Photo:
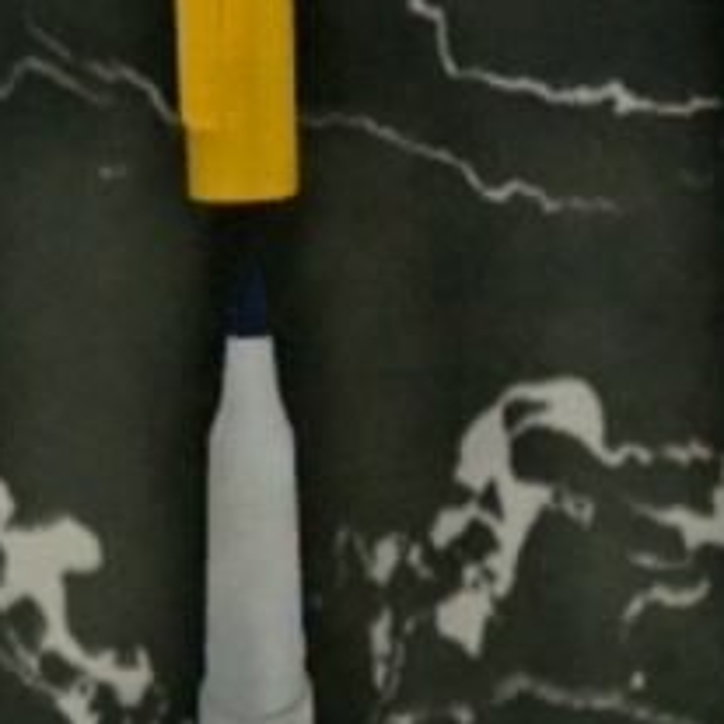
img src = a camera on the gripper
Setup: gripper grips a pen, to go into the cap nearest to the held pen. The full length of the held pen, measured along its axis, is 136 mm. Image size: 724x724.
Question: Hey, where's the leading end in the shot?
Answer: [247, 258]
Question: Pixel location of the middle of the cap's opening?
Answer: [243, 194]
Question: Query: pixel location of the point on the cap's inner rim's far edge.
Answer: [243, 189]
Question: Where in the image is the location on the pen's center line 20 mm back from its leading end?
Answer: [251, 475]
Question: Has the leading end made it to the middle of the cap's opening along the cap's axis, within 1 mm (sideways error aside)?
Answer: no
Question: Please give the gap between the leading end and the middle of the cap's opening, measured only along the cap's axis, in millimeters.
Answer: 6.4
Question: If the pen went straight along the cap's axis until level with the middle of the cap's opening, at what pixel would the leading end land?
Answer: [245, 194]
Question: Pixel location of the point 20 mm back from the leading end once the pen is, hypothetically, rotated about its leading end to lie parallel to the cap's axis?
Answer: [256, 459]
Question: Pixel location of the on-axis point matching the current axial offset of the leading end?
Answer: [246, 257]
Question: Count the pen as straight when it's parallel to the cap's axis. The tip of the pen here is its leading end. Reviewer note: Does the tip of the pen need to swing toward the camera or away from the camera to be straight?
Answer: The tip needs to swing 11° toward the camera.
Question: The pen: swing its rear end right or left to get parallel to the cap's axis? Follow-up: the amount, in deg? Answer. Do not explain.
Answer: 1 degree right
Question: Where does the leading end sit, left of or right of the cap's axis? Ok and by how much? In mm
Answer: 0.2 mm right
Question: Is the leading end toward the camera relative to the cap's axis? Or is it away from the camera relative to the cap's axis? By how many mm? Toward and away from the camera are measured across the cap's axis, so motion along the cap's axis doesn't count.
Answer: Can't tell exactly from this view: probably between 3.0 mm toward and 10.0 mm away. I'd look again from closer, or from another side.
